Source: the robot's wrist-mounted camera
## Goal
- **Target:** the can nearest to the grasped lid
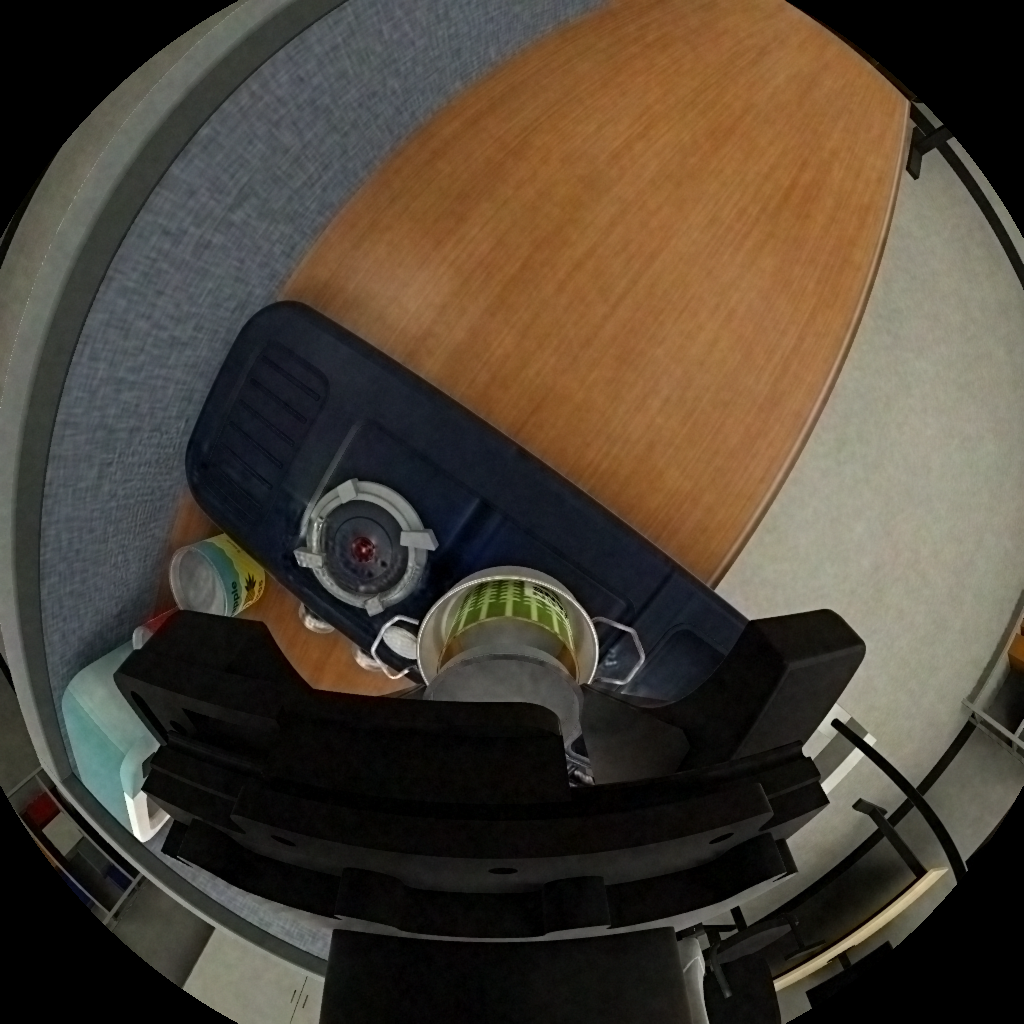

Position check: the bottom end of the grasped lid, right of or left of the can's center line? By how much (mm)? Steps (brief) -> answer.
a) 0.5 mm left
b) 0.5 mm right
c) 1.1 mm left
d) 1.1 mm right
Leading end at [503, 700], can at [507, 679]
Gap along the axis ≈ 15.8 mm
Pushed straight in, it lands at [505, 679]
Its miss has a component of 2.6 px left
Scale that way ≈ 2.28 px/mm
Offset = 2.6 / 2.28 = 1.1 mm
Final answer: c
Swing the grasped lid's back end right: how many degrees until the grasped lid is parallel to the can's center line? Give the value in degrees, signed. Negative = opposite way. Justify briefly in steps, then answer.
Leading end at [503, 700]
10 mm back along its center line: [503, 717]
If it were straight, that would be at [502, 715]
The difference has a component of 1.5 px right
At about 2.61 px/mm, that's 1.5 / 2.61 = 0.6 mm
Its back end leans asin(0.6 / 10) = 3° that way, so its leading end points left
Final answer: -3
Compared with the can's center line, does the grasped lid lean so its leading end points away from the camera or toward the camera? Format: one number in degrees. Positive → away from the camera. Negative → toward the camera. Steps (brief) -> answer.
Leading end at [503, 700]
10 mm back along its center line: [503, 717]
If it were straight, that would be at [502, 715]
The difference has a component of 1.8 px away from the camera
At about 1.94 px/mm, that's 1.8 / 1.94 = 0.9 mm
Its back end leans asin(0.9 / 10) = 5° that way, so its leading end points toward the camera
Final answer: -5
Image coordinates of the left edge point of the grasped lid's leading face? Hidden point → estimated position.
[431, 696]
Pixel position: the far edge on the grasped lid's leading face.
[500, 746]
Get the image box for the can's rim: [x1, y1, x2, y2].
[440, 618, 576, 729]
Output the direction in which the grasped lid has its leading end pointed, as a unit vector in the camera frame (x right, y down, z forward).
[-0.03, -0.26, 0.96]
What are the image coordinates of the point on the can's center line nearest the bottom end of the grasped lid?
[506, 700]
